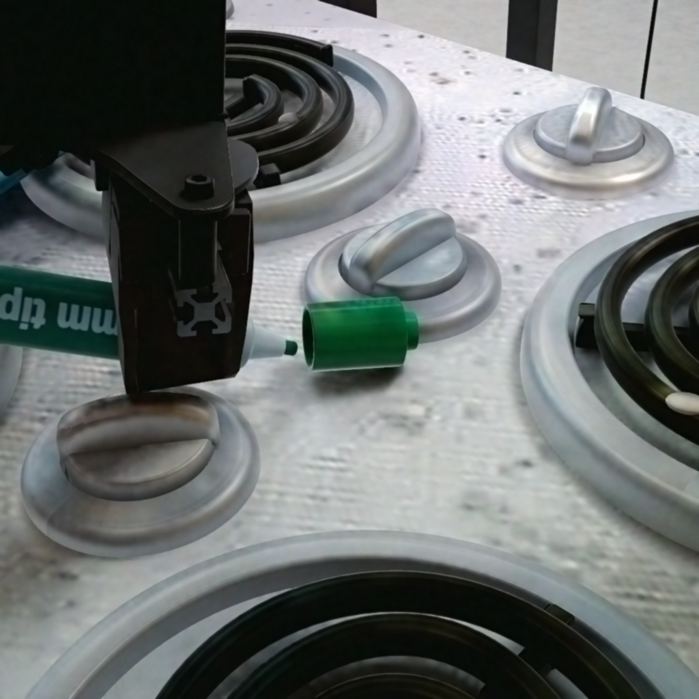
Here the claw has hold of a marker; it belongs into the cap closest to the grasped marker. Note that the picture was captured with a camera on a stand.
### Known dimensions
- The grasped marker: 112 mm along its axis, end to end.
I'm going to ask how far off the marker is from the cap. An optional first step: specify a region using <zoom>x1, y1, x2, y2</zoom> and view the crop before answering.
<zoom>200, 260, 350, 410</zoom>
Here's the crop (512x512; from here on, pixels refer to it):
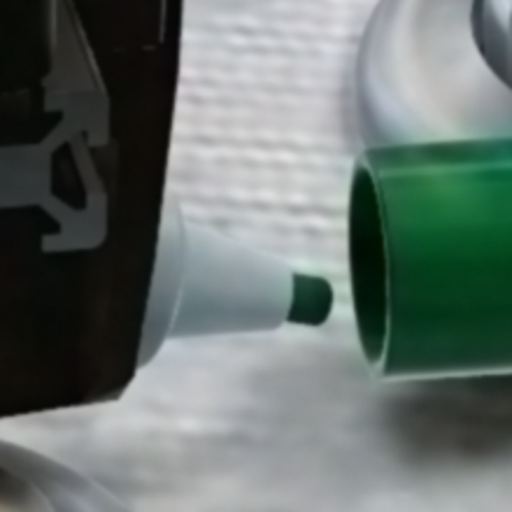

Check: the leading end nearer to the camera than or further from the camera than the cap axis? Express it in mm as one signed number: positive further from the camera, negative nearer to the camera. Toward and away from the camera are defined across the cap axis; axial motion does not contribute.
0

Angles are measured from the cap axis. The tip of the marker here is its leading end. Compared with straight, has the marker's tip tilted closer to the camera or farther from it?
Farther from the camera.

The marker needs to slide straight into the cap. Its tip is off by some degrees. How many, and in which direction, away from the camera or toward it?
13 degrees, away from the camera.
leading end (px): [326, 302]
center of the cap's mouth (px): [367, 264]
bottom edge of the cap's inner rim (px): [374, 361]
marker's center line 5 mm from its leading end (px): [262, 293]
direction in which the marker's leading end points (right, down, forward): [0.90, 0.14, 0.42]
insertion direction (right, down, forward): [0.98, -0.07, 0.21]
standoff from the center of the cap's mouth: 3 mm
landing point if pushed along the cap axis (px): [370, 299]
